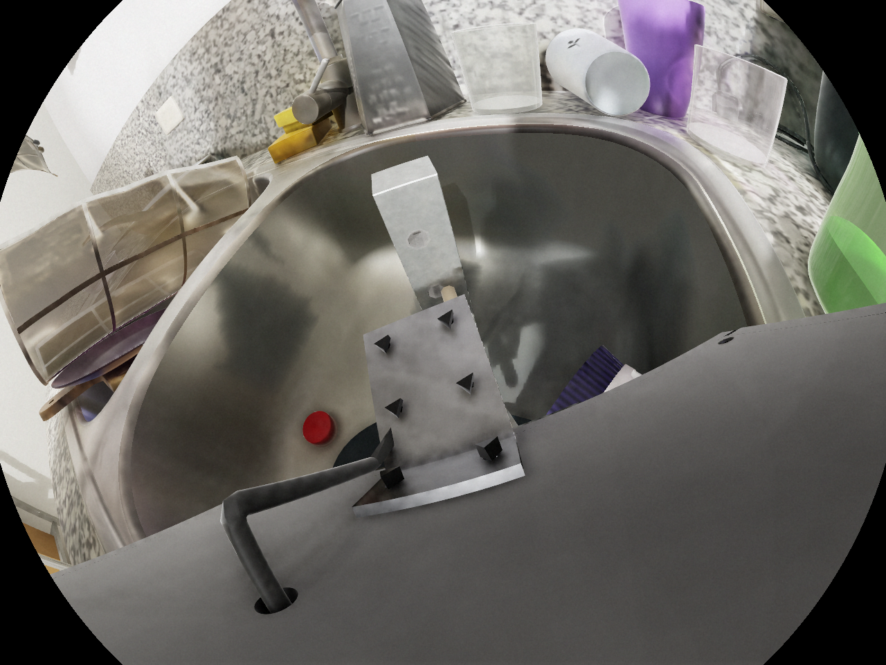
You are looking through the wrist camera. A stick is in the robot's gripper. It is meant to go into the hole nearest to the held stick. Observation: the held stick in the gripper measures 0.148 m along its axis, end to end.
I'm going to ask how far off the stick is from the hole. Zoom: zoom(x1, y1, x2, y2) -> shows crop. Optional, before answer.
zoom(390, 240, 490, 340)
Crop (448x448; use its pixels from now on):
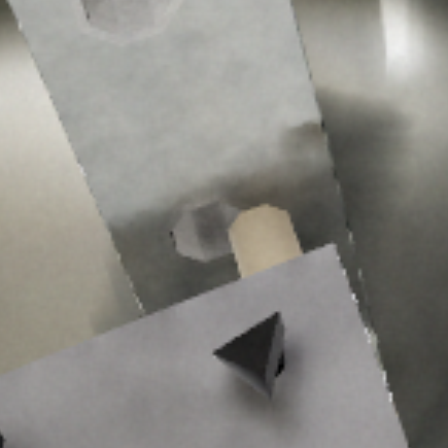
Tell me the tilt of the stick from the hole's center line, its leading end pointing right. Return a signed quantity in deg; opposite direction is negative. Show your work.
Leading end at [260, 230]
10 mm back along its center line: [273, 272]
If it were straight, that would be at [273, 272]
The difference has a component of 0.2 px right
At about 6.35 px/mm, that's 0.2 / 6.35 = 0.0 mm
Its tail end leans asin(0.0 / 10) = 0° that way
Final answer: 0
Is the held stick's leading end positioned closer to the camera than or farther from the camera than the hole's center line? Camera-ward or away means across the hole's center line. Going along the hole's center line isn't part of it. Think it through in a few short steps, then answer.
Leading end at [260, 230], hole at [210, 232]
Gap along the axis ≈ 5.2 mm
Pushed straight in, it lands at [253, 209]
Its miss has a component of 9.9 px closer to the camera
Scale that way ≈ 4.33 px/mm
Offset = 9.9 / 4.33 = 2.3 mm
Final answer: Closer
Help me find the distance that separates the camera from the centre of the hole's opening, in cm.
23.6 cm
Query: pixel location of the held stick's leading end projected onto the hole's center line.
[216, 253]
